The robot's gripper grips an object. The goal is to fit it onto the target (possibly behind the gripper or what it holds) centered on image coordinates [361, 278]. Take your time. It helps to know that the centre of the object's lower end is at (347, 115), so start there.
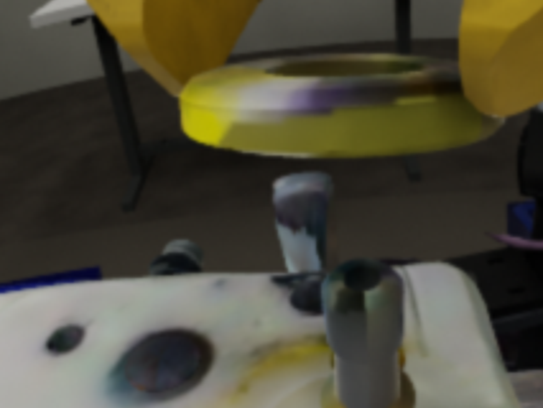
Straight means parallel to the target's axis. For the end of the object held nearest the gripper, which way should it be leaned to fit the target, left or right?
left
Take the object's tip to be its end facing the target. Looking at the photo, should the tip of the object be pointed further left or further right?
It should be pointed further right.
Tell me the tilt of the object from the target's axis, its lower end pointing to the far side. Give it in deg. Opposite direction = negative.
-10
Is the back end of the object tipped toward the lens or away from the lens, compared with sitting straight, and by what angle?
Away from the lens, 10°
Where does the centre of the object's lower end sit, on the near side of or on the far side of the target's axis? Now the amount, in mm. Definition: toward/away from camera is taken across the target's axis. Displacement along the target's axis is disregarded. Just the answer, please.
0 mm
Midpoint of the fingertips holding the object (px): (307, 78)
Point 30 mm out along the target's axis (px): (346, 61)
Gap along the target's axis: 24 mm
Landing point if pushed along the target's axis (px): (358, 278)
